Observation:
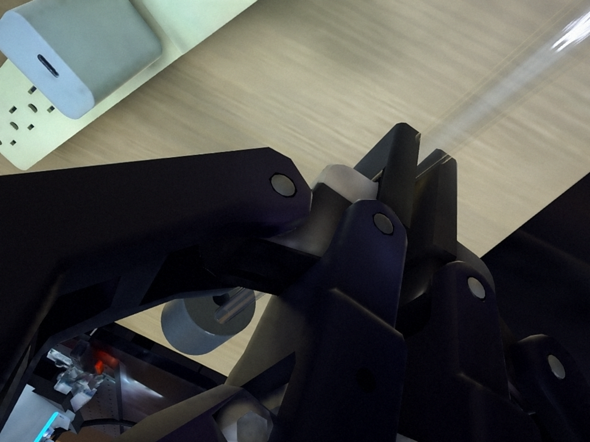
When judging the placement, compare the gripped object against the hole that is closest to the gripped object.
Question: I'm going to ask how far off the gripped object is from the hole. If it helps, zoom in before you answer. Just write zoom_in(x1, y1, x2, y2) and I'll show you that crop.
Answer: zoom_in(170, 260, 280, 370)
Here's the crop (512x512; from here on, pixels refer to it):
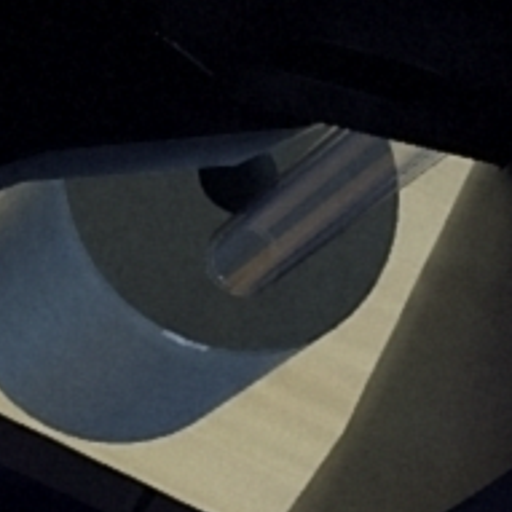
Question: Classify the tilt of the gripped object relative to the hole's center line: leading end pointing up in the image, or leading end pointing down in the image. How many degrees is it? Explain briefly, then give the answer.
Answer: Leading end at (242, 258)
30 mm back along its center line: (322, 193)
If it were straight, that would be at (343, 176)
The difference has a component of 20.9 px down in the image
At about 8.48 px/mm, that's 20.9 / 8.48 = 2.5 mm
Its back end leans asin(2.5 / 30) = 5° that way, so its leading end points up in the image
So: up, 5°
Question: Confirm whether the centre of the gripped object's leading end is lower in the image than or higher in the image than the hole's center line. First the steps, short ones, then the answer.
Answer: Leading end at (242, 258), hole at (238, 173)
Gap along the axis ≈ 2.4 mm
Pushed straight in, it lands at (234, 264)
Its miss has a component of 89.7 px down in the image
Scale that way ≈ 7.6 px/mm
Offset = 89.7 / 7.6 = 11.8 mm
So: lower
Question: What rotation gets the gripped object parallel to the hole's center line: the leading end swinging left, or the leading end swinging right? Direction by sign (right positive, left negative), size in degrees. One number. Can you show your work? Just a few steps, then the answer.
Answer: Leading end at (242, 258)
30 mm back along its center line: (322, 193)
If it were straight, that would be at (343, 176)
The difference has a component of 18.6 px left
At about 8.42 px/mm, that's 18.6 / 8.42 = 2.2 mm
Its back end leans asin(2.2 / 30) = 4° that way, so its leading end points right
So: -4
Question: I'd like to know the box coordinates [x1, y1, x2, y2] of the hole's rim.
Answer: [198, 133, 277, 214]
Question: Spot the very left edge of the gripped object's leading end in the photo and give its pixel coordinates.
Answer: (204, 251)
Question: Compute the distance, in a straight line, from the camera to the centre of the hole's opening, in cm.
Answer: 25.0 cm
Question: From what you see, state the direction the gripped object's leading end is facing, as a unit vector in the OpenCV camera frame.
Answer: [-0.44, 0.42, 0.79]
